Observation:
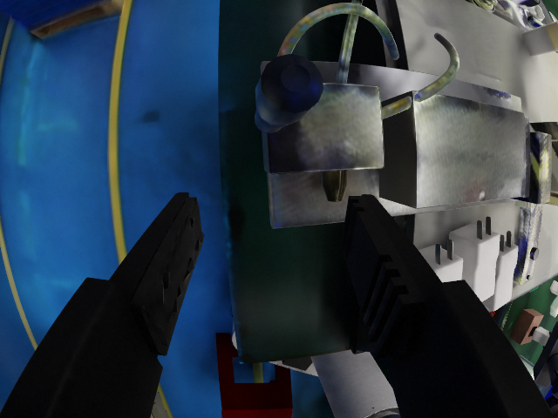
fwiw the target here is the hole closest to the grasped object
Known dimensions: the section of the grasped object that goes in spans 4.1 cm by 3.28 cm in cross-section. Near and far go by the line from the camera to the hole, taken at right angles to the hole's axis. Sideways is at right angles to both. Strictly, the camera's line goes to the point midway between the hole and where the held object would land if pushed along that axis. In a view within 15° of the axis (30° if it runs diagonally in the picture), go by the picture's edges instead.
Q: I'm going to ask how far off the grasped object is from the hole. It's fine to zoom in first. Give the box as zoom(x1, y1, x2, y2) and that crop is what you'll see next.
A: zoom(458, 290, 558, 390)
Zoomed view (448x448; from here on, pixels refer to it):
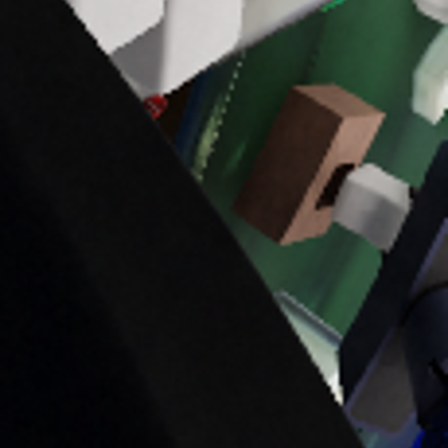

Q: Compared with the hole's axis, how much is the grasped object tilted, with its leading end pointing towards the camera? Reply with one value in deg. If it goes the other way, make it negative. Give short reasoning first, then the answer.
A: If it were straight, the grasped object would be seen about 72° from end-on
It's seen about 74° from end-on
Its rear end leans 74 - 72 = 2° away from the camera, so its leading end points towards the camera
Answer: 2

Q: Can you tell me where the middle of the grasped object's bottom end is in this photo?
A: (348, 189)

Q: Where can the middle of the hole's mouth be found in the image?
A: (335, 186)

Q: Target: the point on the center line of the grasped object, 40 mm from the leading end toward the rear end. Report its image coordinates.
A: (391, 214)

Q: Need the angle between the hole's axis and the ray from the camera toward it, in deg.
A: 71°

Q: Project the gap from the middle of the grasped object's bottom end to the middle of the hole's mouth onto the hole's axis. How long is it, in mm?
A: Hard to tell at this size: about 0 to 78 mm. A closer look would settle it.

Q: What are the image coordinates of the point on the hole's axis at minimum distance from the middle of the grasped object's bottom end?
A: (344, 192)

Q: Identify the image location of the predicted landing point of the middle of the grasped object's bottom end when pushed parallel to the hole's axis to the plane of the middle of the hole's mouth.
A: (338, 183)
